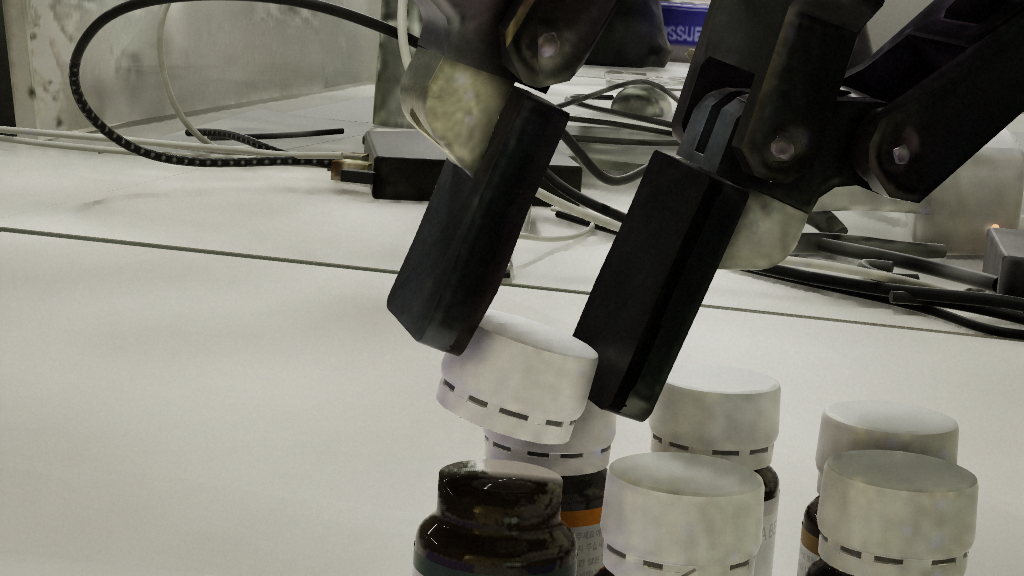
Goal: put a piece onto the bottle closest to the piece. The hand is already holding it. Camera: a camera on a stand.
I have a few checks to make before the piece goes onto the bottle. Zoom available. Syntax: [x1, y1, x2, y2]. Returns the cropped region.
[360, 240, 640, 520]
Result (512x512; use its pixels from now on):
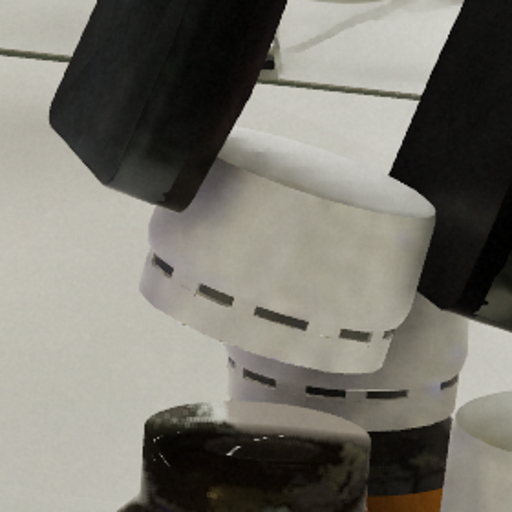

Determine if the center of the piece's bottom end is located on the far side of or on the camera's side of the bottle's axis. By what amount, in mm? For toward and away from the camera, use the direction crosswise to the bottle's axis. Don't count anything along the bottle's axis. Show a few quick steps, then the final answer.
Lower end at [260, 325], bottle at [257, 432]
Gap along the axis ≈ 8.3 mm
Pushed straight on, it lands at [253, 424]
Its miss has a component of 8.0 px away from the camera
Scale that way ≈ 3.51 px/mm
Offset = 8.0 / 3.51 = 2.3 mm
=> Far side, 2.3 mm

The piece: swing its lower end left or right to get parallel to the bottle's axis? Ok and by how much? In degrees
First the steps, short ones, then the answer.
Lower end at [260, 325]
10 mm back along its center line: [298, 209]
If it were straight, that would be at [268, 203]
The difference has a component of 30.5 px right
At about 12.53 px/mm, that's 30.5 / 12.53 = 2.4 mm
Its upper end leans asin(2.4 / 10) = 14° that way, so its lower end points left
=> Right, 14°

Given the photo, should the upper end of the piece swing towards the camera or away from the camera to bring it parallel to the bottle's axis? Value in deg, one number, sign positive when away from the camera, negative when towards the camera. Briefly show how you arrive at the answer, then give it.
If it were straight, the piece would be seen about 75° from end-on
It's seen about 77° from end-on
Its upper end leans 77 - 75 = 2° away from the camera, so its lower end points towards the camera
=> -2

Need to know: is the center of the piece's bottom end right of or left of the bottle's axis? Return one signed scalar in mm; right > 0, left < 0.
-0.4
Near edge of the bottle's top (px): [255, 466]
